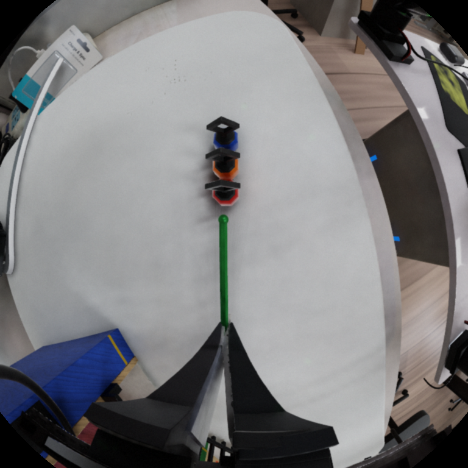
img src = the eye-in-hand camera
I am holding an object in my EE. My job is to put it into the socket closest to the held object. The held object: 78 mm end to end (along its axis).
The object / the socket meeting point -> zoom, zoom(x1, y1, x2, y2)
zoom(160, 110, 340, 290)
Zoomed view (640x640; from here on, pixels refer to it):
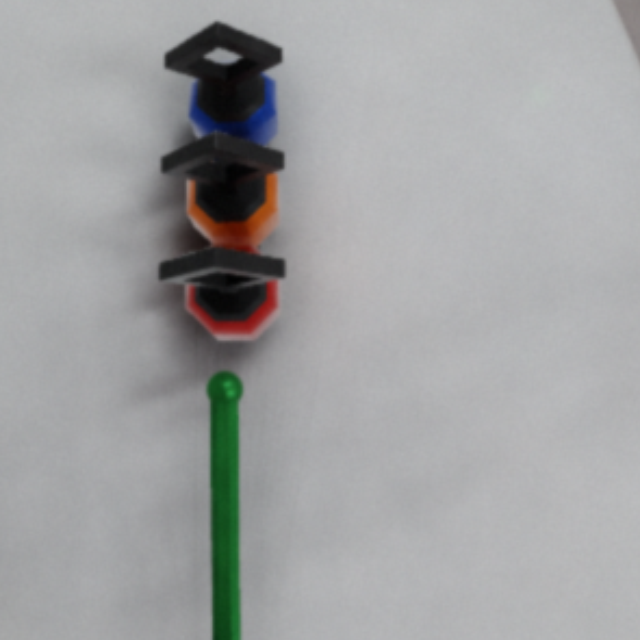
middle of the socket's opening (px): (222, 170)
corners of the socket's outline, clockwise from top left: (183, 172), (217, 157), (261, 169), (226, 182)
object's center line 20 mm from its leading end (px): (225, 510)
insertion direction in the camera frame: [-0.01, -1.00, -0.03]
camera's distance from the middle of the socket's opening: 11.3 cm
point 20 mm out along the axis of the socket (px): (221, 297)
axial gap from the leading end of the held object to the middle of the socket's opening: 0.031 m
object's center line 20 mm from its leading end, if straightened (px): (225, 509)
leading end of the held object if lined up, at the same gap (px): (222, 372)
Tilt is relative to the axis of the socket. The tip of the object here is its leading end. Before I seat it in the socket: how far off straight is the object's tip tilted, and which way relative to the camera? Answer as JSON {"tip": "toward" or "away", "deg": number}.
{"tip": "away", "deg": 3.1}
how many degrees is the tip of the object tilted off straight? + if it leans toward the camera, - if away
-3.1°
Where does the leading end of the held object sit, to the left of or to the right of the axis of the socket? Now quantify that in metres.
0.000 m
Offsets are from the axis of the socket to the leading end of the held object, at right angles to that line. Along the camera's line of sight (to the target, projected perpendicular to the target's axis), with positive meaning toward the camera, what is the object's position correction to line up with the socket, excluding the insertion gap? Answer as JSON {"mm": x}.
{"mm": -3}
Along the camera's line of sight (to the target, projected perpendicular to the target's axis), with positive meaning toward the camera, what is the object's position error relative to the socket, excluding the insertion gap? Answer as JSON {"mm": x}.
{"mm": 3}
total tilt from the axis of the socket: 3.1°
